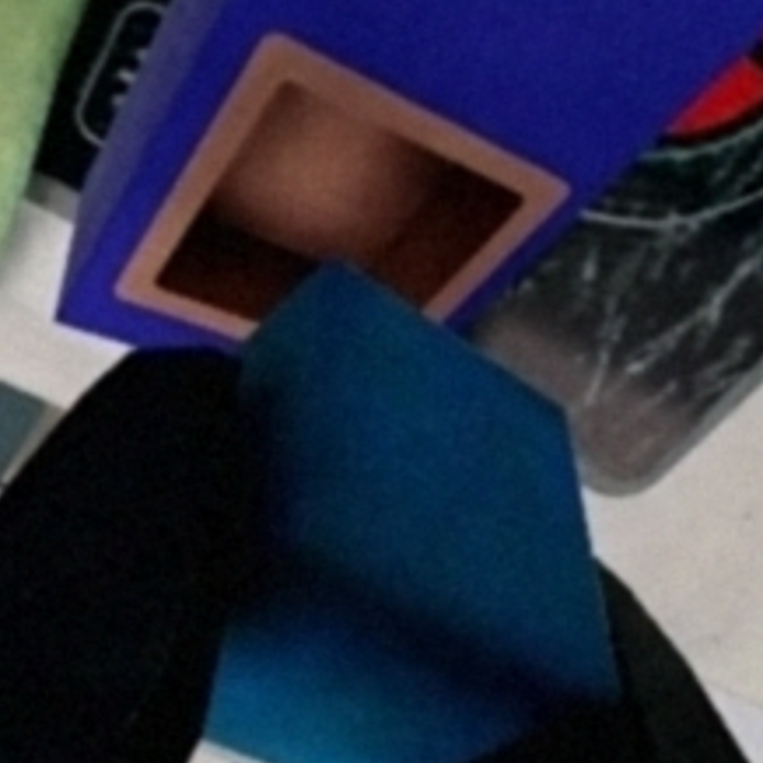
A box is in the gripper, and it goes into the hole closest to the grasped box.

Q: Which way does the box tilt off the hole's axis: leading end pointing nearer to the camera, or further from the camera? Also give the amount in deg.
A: 6° further

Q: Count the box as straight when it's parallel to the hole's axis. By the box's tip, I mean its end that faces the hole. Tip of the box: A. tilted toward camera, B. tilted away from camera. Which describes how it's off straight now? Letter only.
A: B

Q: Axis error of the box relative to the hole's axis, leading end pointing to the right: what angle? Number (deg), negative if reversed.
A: 8

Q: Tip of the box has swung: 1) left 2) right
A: 2

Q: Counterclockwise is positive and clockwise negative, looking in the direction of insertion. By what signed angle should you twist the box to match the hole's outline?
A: +6°

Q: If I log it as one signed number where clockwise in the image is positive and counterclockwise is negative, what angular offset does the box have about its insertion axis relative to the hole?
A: 6°
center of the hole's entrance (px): (334, 244)
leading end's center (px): (356, 413)
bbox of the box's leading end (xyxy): [157, 246, 571, 533]
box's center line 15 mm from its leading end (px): (348, 539)
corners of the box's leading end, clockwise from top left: (157, 419), (333, 246), (571, 408), (373, 533)
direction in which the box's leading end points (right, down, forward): [0.08, -0.67, 0.74]
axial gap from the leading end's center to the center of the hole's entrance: 26 mm
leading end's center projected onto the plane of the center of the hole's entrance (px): (338, 245)
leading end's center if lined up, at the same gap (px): (352, 412)
